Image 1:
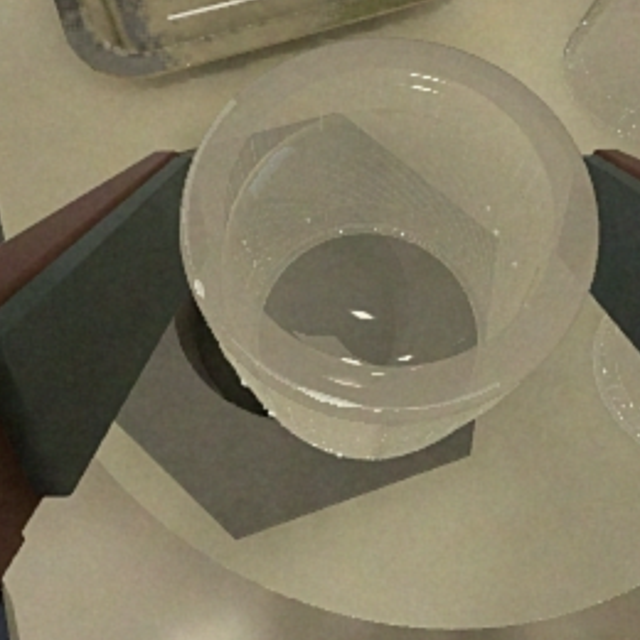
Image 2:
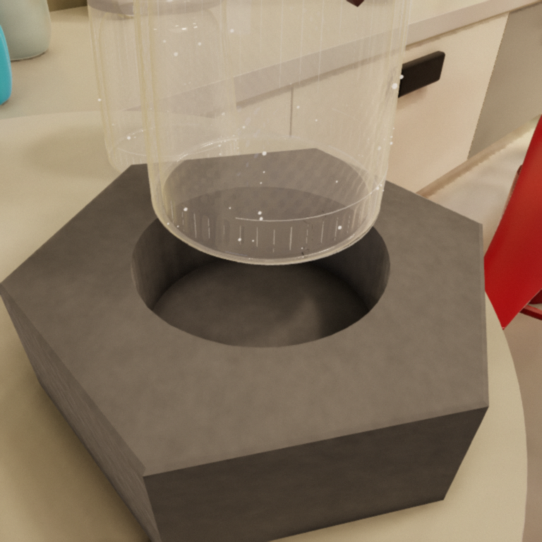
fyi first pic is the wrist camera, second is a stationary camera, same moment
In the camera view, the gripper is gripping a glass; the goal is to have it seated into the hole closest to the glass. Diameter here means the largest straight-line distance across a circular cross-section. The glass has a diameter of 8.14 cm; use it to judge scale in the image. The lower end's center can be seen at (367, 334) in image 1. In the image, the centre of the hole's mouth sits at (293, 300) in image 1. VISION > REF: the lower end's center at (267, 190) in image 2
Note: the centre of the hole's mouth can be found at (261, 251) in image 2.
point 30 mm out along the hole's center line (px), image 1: (289, 271)
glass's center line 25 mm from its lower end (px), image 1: (370, 315)
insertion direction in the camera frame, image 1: [-0.06, 0.26, 0.96]
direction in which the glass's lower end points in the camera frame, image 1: [0.00, 0.27, 0.96]
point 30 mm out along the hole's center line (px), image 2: (261, 167)
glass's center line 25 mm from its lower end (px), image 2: (269, 126)
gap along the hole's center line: 5.5 mm
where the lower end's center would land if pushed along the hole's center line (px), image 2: (266, 203)
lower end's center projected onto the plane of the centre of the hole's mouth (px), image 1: (365, 338)
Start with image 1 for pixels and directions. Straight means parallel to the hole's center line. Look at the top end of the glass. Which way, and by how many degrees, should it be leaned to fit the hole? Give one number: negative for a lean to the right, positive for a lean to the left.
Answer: -3.5°
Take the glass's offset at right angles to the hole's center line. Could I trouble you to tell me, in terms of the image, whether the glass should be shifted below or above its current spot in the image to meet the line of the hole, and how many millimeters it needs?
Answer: Above, 13.3 mm
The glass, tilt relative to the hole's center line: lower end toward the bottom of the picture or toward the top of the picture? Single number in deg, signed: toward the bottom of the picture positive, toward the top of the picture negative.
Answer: 0.5
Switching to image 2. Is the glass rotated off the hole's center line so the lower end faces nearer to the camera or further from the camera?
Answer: further
